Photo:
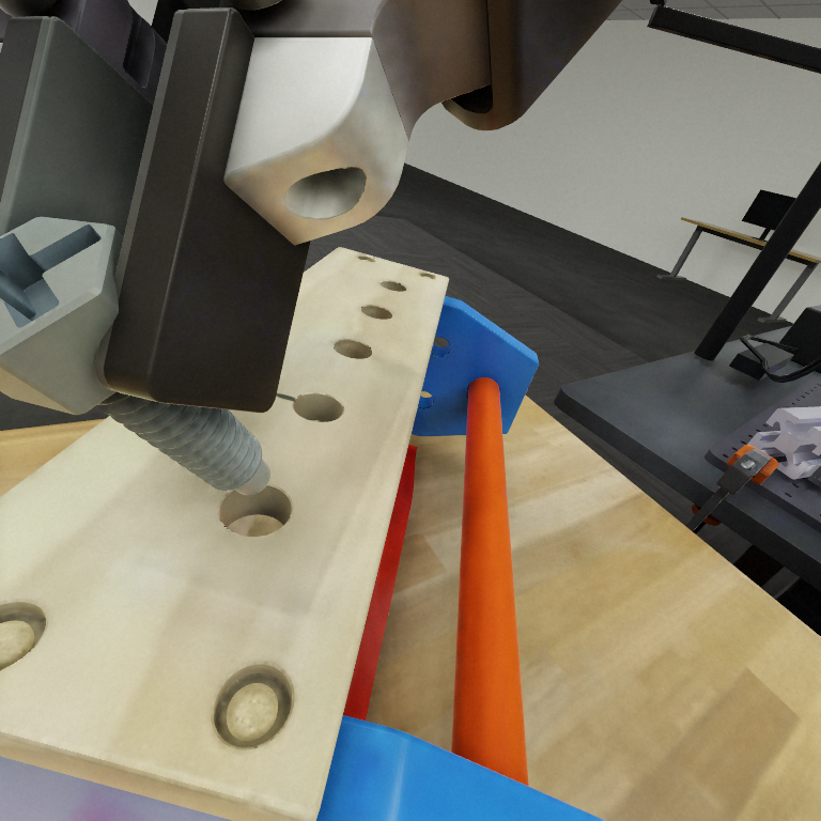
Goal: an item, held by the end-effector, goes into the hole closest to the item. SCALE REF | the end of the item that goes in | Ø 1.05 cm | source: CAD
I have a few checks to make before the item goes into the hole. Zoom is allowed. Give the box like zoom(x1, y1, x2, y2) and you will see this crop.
zoom(150, 300, 400, 550)
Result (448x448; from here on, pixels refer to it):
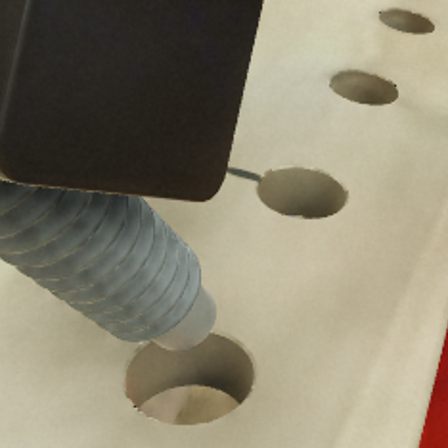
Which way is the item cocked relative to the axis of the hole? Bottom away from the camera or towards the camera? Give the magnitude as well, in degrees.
21° away
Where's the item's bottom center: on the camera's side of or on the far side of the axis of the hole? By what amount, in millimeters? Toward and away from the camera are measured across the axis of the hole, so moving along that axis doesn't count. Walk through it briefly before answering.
Bottom at (186, 319), hole at (191, 373)
Gap along the axis ≈ 8.1 mm
Pushed straight in, it lands at (184, 370)
Its miss has a component of 3.1 px away from the camera
Scale that way ≈ 6.64 px/mm
Offset = 3.1 / 6.64 = 0.5 mm
Answer: 0.5 mm to the far side
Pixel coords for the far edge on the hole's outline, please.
(193, 329)
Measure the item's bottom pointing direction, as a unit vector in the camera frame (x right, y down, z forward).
[0.12, 0.50, 0.86]
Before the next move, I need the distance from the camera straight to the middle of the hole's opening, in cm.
9.6 cm
